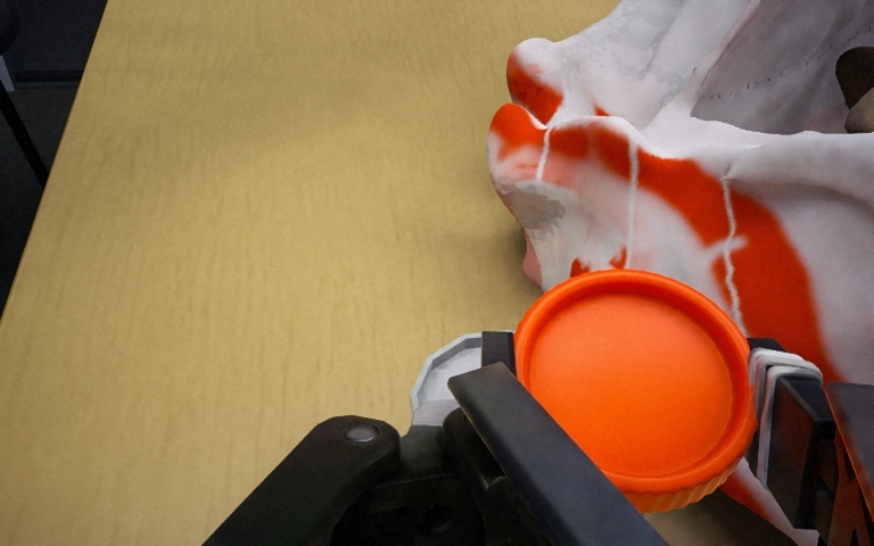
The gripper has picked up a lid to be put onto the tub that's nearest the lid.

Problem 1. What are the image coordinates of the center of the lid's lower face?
(625, 392)

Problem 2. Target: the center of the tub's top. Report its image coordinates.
(508, 403)

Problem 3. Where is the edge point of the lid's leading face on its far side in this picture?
(649, 294)

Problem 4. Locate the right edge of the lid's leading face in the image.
(751, 430)

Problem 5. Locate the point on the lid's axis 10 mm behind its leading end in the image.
(633, 370)

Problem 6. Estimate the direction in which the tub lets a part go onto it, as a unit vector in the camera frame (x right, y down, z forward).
[-0.06, 0.71, 0.71]

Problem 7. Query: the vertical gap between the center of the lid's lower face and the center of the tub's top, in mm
17 mm

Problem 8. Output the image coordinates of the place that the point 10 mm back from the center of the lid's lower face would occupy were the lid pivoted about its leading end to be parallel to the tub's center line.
(636, 362)

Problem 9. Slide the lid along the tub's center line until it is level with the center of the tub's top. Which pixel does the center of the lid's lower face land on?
(607, 437)

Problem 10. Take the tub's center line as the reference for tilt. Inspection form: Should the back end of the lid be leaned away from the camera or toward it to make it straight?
The back end should be leaned 11.9° away from the camera.

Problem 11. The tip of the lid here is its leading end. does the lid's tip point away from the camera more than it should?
yes

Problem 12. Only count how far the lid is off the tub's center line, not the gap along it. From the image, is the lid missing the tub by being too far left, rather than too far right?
No
